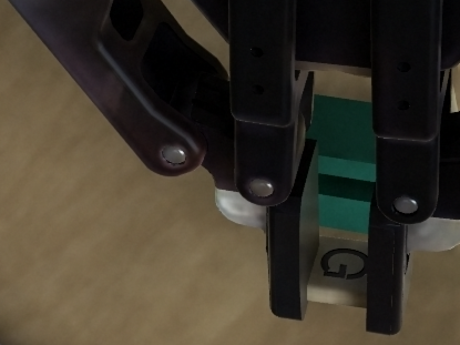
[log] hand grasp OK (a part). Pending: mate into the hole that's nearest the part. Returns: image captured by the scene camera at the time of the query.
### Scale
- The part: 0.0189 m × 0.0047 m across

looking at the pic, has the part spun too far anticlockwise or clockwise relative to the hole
anticlockwise
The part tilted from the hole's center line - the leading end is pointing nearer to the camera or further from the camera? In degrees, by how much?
4° further
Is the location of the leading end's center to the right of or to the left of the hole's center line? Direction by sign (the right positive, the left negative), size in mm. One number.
2.4
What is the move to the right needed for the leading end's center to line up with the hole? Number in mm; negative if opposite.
-2.4
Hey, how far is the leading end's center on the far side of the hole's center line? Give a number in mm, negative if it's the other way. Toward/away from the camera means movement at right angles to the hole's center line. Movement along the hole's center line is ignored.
-6.7
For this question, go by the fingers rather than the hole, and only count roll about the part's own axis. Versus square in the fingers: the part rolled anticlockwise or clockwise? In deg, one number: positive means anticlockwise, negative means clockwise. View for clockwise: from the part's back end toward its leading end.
0
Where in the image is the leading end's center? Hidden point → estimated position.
(351, 244)
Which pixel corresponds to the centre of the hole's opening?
(353, 189)
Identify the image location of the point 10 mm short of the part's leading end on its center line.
(345, 272)
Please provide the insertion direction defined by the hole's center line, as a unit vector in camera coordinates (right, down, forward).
[0.27, -0.66, 0.70]
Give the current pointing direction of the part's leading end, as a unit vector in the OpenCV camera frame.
[0.27, -0.61, 0.74]
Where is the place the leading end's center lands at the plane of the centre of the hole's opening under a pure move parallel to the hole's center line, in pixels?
(366, 171)
